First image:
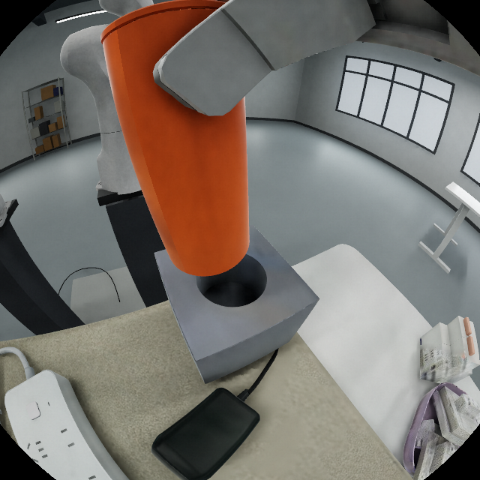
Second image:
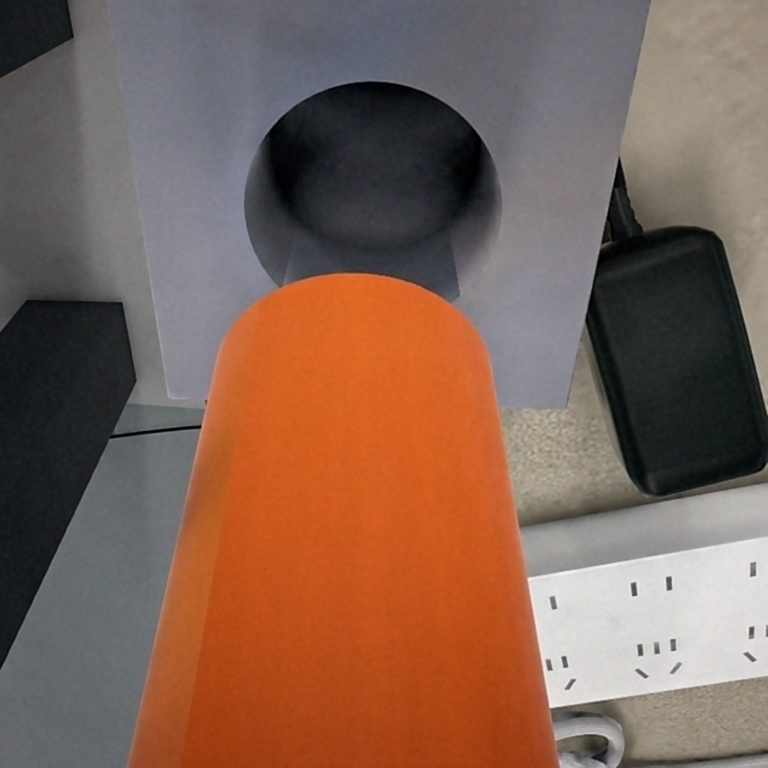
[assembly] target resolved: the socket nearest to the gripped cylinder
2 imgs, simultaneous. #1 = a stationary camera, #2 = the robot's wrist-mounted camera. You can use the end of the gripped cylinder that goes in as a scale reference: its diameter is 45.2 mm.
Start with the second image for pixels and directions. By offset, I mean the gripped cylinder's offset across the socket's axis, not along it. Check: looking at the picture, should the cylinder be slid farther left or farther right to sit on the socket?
Farther right
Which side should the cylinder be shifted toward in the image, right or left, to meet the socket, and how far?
Right, 2.3 mm
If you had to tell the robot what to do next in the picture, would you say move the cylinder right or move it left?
I'd say move it right.
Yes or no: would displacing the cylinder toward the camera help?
Yes
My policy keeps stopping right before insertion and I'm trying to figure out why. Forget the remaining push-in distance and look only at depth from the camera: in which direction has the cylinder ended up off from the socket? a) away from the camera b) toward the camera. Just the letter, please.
a
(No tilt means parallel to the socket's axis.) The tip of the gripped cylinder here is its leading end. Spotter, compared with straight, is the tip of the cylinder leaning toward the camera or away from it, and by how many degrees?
Toward the camera, 9°
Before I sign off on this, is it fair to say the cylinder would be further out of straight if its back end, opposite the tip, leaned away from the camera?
Yes
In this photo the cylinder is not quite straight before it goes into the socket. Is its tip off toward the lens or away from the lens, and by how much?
Toward the lens, 9°
